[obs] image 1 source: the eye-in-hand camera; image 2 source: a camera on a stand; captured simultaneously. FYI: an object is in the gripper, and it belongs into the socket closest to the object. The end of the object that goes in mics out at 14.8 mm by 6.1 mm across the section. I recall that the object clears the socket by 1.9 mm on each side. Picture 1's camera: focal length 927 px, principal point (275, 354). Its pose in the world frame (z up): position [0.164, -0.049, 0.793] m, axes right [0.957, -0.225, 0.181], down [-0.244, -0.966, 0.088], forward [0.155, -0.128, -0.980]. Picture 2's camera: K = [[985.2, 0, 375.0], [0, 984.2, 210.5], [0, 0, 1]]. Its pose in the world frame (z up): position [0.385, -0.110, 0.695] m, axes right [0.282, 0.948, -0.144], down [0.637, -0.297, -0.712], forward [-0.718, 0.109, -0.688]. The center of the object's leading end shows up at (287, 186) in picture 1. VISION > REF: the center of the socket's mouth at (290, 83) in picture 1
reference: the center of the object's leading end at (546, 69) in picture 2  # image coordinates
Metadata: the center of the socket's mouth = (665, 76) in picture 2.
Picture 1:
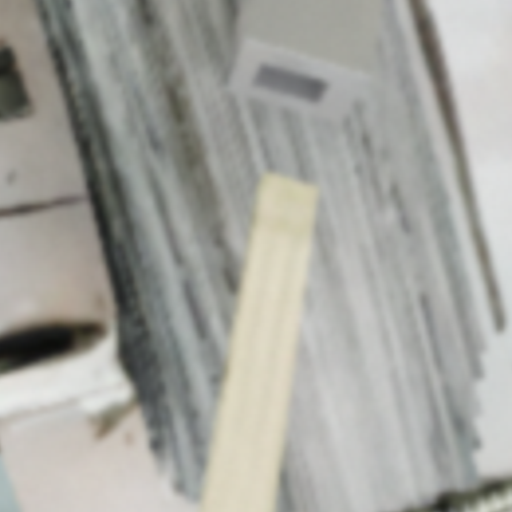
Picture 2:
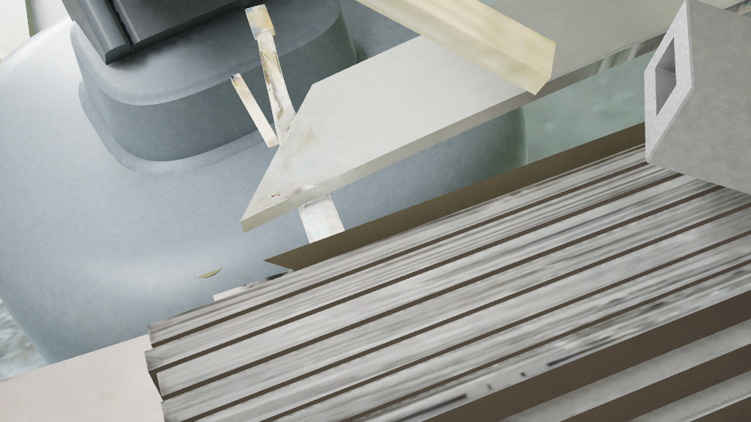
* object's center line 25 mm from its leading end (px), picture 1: (274, 264)
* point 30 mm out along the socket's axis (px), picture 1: (273, 184)
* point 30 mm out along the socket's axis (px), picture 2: (541, 37)
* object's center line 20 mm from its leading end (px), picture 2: (470, 27)
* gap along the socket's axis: 26.7 mm
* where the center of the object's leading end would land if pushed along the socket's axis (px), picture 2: (656, 103)
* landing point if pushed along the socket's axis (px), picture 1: (302, 97)
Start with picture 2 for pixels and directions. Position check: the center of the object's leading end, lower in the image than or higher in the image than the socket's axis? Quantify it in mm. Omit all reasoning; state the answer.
6.4 mm lower
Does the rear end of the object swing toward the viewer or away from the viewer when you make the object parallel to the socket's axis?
away
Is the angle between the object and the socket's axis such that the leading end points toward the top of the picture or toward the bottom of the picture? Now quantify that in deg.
11° down
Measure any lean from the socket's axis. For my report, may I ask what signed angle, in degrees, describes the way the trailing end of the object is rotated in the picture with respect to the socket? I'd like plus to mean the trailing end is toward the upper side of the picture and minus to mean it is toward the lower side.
+11°
